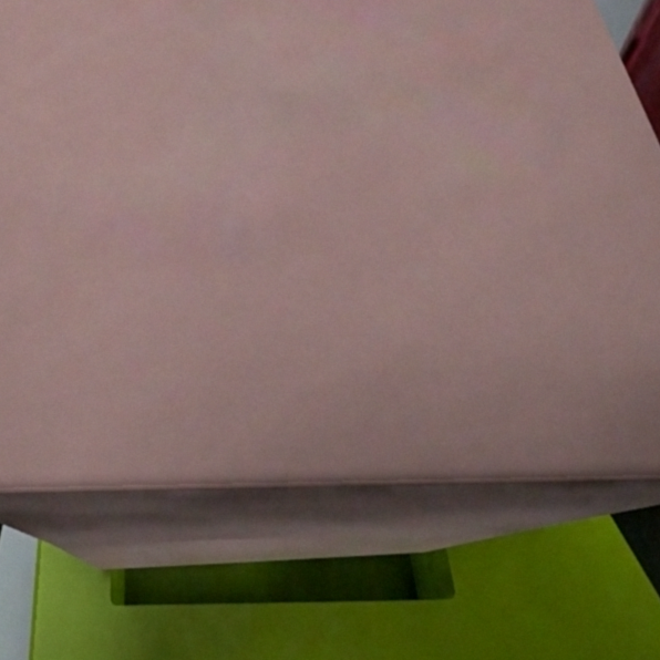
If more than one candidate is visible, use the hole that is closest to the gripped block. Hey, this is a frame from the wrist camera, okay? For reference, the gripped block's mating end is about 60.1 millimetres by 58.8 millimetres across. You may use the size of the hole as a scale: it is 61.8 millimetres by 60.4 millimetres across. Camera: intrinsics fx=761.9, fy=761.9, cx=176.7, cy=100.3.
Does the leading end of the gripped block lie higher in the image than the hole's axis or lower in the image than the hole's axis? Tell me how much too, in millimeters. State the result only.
Higher, 5.0 mm

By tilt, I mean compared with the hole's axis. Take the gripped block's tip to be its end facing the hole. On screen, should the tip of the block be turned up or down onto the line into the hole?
down

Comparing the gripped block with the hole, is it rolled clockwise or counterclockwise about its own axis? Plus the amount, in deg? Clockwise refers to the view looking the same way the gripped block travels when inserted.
Counterclockwise, 2°

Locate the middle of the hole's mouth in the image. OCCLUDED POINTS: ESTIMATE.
(265, 424)

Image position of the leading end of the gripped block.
(244, 391)

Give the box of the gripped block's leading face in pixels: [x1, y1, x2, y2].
[92, 245, 428, 572]

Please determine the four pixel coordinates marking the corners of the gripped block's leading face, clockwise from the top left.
(95, 261), (367, 245), (428, 551), (92, 572)

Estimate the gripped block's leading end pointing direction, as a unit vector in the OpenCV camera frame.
[0.03, 0.55, 0.83]

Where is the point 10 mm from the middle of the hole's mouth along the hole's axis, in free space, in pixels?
(269, 410)

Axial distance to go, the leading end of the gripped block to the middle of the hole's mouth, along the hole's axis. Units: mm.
Can't tell exactly from nearly end-on: roughly 3 to 20 mm. A side view would help.

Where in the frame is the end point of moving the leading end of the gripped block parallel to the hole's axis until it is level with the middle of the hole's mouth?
(243, 398)

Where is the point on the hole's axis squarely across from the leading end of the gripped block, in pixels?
(267, 417)

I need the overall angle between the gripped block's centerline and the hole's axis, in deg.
3°
